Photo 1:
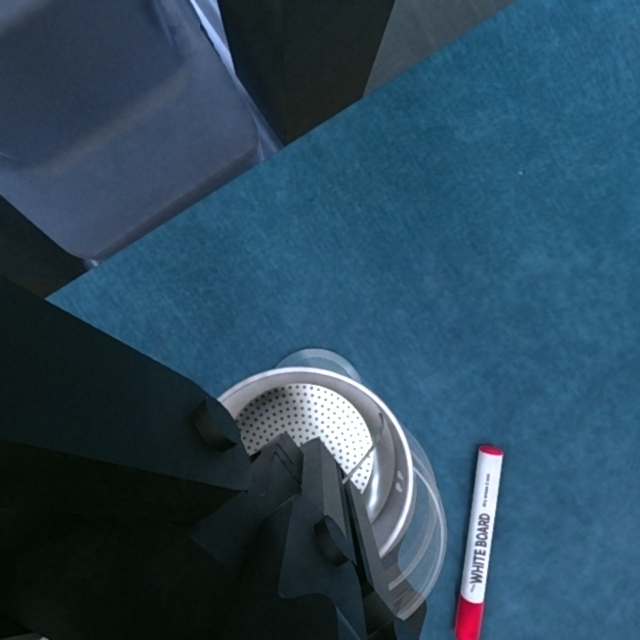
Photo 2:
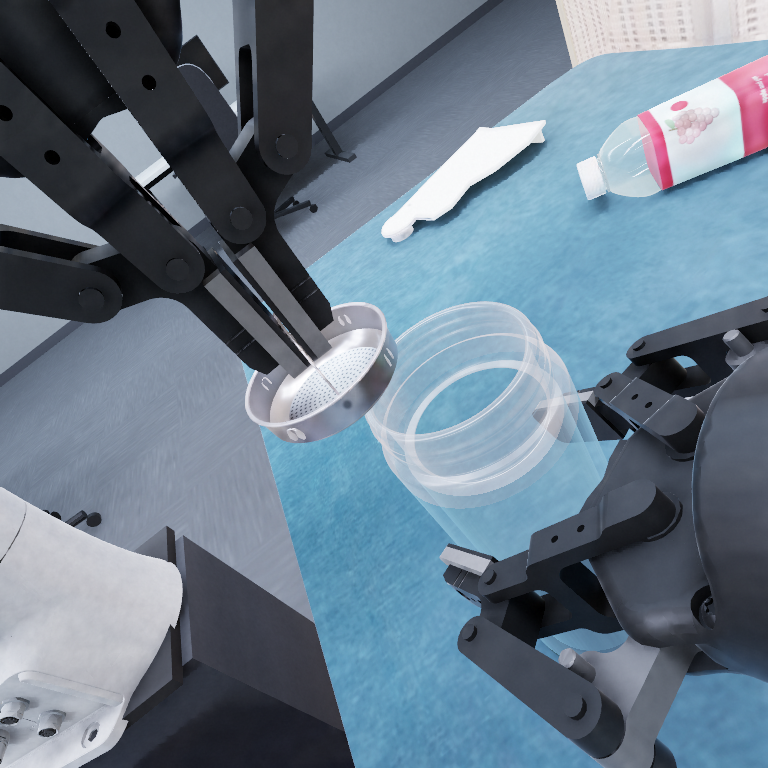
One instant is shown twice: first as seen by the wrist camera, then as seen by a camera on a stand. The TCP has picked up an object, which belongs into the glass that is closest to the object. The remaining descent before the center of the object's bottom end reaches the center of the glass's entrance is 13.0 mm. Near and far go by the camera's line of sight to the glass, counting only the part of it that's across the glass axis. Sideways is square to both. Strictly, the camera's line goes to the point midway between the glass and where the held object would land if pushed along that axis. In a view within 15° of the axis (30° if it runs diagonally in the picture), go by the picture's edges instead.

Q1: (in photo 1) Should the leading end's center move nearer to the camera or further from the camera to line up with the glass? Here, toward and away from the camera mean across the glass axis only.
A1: Further

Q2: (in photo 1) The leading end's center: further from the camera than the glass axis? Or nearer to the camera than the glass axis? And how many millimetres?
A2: Nearer, 31.0 mm

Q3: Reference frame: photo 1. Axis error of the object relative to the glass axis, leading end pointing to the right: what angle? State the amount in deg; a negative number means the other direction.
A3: 0.5

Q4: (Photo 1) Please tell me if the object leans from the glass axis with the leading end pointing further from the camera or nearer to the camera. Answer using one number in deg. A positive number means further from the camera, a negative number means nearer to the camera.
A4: -0.7

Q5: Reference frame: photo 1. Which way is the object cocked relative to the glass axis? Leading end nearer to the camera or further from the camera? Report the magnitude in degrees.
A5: Nearer, 0.7°
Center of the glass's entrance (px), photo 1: [342, 541]
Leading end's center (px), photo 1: [298, 457]
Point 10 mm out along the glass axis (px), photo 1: [346, 562]
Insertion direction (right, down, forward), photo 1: [-0.06, -0.05, 1.00]
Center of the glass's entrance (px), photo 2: [441, 364]
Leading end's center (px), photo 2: [338, 390]
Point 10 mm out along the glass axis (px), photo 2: [428, 343]
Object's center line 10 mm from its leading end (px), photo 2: [321, 369]
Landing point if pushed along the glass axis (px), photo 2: [359, 415]
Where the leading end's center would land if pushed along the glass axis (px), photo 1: [297, 440]
